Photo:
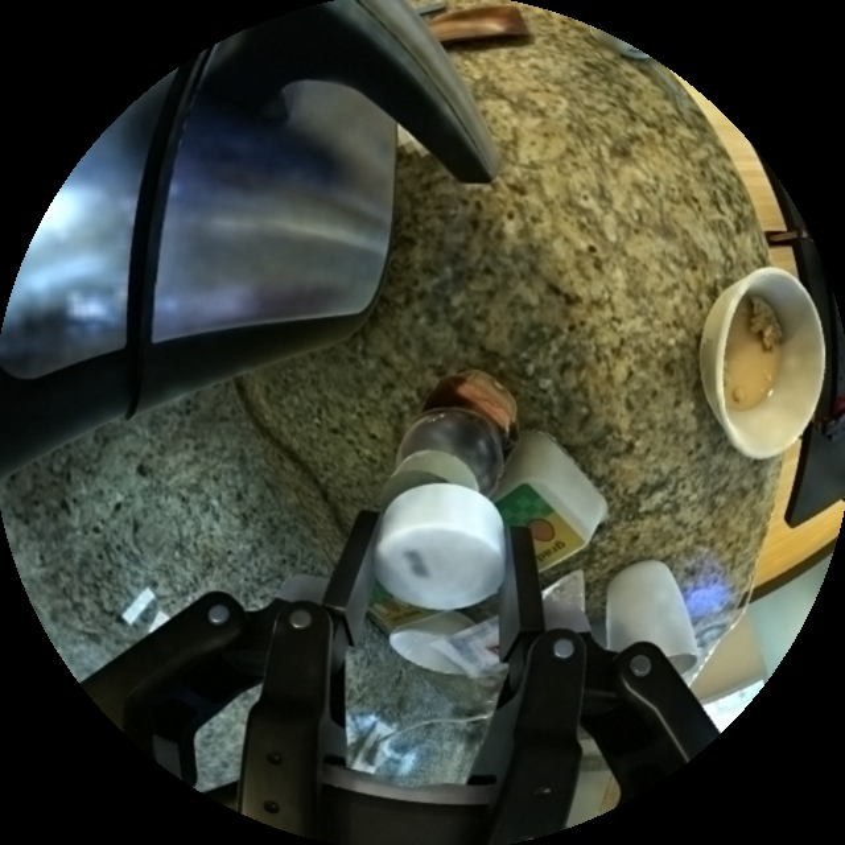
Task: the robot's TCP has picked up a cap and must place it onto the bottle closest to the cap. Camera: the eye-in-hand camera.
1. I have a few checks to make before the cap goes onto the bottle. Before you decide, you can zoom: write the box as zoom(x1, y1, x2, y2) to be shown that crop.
zoom(330, 370, 620, 660)
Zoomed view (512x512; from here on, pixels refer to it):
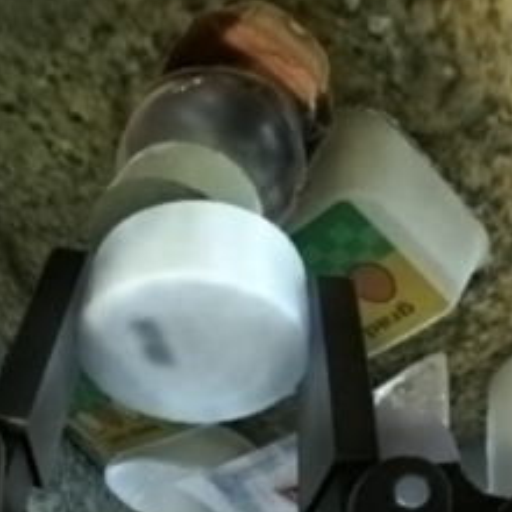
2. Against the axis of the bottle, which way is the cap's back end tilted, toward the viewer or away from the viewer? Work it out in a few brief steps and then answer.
Leading end at (197, 288)
10 mm back along its center line: (194, 325)
If it were straight, that would be at (182, 324)
The difference has a component of 3.3 px toward the viewer
At about 3.65 px/mm, that's 3.3 / 3.65 = 0.9 mm
Its back end leans asin(0.9 / 10) = 5° that way, so its leading end points away from the viewer
Answer: Toward
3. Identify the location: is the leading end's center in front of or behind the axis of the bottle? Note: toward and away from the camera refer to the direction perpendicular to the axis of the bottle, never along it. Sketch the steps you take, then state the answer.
Leading end at (197, 288), bottle at (165, 249)
Gap along the axis ≈ 9.5 mm
Pushed straight on, it lands at (210, 258)
Its miss has a component of 11.6 px toward the viewer
Scale that way ≈ 3.54 px/mm
Offset = 11.6 / 3.54 = 3.3 mm
Answer: In front
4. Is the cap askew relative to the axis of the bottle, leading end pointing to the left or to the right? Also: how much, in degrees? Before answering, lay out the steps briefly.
Leading end at (197, 288)
10 mm back along its center line: (194, 325)
If it were straight, that would be at (182, 324)
The difference has a component of 11.7 px to the right
At about 5.62 px/mm, that's 11.7 / 5.62 = 2.1 mm
Its back end leans asin(2.1 / 10) = 12° that way, so its leading end points to the left
Answer: 12° left
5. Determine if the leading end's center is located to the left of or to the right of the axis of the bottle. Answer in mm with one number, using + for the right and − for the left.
9.3
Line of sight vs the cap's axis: 42°
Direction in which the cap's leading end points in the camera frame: [0.11, -0.35, 0.93]
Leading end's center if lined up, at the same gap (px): (149, 278)
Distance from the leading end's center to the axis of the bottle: 9.8 mm
